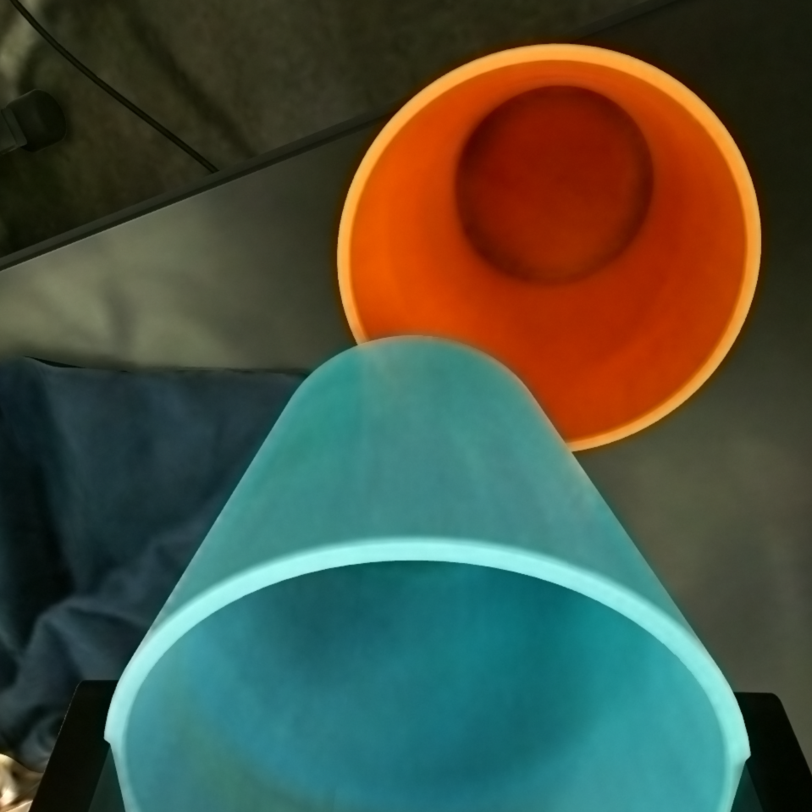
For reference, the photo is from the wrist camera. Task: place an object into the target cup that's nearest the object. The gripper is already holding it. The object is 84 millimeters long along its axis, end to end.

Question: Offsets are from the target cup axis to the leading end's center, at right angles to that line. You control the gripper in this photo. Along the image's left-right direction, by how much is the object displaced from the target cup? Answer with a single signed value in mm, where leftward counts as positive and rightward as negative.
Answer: +12.4 mm

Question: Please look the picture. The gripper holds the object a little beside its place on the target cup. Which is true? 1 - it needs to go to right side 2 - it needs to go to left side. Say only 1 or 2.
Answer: 1

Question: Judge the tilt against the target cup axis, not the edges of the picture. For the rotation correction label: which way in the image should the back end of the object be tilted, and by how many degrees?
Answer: Left, 11°

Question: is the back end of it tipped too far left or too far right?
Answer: right

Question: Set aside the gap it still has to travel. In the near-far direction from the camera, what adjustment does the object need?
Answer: Move it nearer the camera.

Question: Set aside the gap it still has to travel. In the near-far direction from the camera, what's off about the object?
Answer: It's too far from the camera.

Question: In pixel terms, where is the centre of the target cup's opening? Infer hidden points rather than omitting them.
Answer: [535, 271]

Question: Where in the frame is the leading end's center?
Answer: [410, 458]

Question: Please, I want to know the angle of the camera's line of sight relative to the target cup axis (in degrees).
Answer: 16°

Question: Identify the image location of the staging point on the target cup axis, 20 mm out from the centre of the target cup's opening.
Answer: [529, 304]

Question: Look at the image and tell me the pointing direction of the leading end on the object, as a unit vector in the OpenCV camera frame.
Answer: [0.08, -0.52, 0.85]

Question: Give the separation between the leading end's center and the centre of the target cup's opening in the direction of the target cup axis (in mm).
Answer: 13.1 mm

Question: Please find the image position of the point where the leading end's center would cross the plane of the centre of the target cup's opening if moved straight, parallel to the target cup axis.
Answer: [420, 431]

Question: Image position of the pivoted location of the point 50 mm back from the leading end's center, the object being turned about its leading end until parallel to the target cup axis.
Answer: [354, 605]

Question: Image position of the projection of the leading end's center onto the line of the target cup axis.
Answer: [531, 292]
